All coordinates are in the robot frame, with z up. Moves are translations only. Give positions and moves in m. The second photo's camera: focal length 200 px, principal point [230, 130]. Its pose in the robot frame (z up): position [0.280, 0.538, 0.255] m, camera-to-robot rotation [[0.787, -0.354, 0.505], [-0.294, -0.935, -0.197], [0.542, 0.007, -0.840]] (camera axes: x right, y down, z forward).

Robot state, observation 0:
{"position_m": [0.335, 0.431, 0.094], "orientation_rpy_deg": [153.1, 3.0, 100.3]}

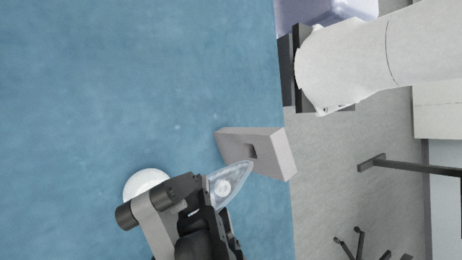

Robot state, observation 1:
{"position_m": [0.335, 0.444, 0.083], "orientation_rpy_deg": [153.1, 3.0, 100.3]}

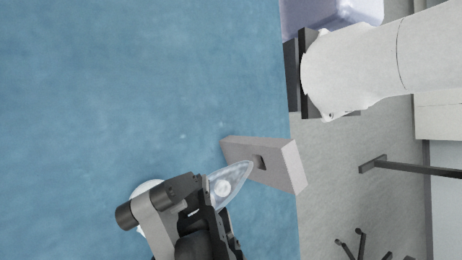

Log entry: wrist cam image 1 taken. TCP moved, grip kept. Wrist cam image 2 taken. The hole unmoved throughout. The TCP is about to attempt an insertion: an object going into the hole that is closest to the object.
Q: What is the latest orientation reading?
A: [153.1, 3.0, 100.3]
